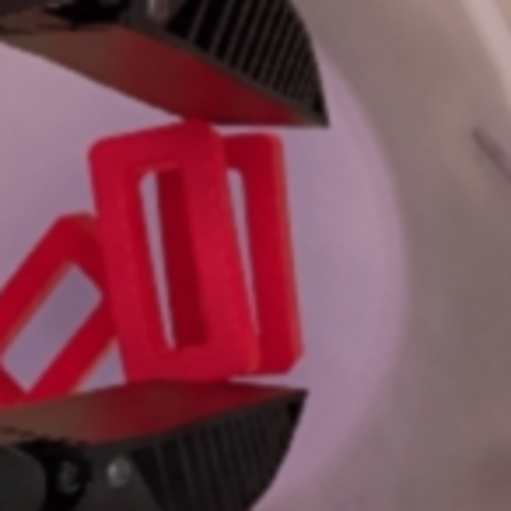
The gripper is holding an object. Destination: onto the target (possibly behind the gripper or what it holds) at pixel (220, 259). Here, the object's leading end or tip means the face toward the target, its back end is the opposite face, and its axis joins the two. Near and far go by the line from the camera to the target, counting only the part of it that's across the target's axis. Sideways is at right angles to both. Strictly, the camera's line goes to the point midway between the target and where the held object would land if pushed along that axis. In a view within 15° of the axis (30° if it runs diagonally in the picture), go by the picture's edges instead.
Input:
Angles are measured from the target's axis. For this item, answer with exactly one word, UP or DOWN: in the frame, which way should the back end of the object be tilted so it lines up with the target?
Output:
DOWN

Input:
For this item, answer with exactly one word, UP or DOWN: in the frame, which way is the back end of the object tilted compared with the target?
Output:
UP

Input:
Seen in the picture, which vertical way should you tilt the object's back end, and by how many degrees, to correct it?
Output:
Down, 7.3°

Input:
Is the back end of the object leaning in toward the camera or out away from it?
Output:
toward

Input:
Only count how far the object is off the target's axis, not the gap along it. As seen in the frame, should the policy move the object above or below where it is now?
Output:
Below

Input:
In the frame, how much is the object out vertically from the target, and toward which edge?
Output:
3.2 mm, toward the top edge

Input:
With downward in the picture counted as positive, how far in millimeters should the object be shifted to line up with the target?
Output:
+3.2 mm

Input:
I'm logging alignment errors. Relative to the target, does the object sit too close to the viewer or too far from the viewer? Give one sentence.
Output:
It sits too far from the viewer.

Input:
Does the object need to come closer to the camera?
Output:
Yes.

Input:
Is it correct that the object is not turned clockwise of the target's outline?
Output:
Yes

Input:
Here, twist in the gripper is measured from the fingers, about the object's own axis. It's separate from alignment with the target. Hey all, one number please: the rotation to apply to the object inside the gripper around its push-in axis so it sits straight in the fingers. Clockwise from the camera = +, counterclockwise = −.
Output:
15.1°

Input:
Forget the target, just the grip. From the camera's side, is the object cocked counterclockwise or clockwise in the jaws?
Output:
counterclockwise
